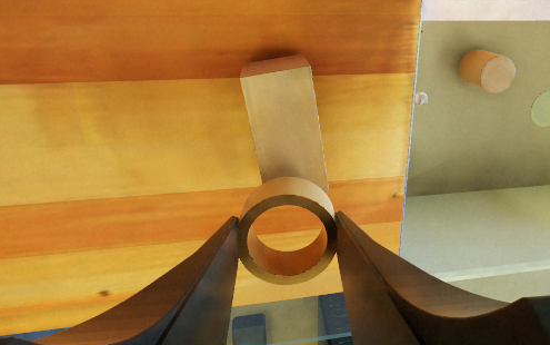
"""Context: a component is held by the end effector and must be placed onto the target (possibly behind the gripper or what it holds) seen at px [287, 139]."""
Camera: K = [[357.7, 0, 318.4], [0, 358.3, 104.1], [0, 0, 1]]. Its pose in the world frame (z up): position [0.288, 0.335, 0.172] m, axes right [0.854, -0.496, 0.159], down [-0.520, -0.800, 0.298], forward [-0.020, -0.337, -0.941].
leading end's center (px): (288, 219)
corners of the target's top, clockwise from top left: (239, 77), (311, 65), (329, 192), (266, 205)
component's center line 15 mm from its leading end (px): (287, 241)
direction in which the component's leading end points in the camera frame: [-0.07, -0.24, 0.97]
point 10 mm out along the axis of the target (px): (289, 148)
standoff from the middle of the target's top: 12 mm
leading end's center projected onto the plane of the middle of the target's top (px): (286, 204)
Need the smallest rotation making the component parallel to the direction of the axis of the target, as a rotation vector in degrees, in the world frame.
[6, 3, 0]
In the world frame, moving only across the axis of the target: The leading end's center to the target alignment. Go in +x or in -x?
+x
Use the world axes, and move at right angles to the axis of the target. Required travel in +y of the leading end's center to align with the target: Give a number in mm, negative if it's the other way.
+27
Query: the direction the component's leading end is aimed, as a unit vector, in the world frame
[0.04, -0.10, -0.99]
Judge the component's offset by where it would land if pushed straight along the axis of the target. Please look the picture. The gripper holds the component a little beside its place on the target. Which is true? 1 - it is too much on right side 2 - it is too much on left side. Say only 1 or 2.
2
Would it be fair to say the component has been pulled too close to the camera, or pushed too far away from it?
pushed
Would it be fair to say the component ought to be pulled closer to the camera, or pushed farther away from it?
pulled
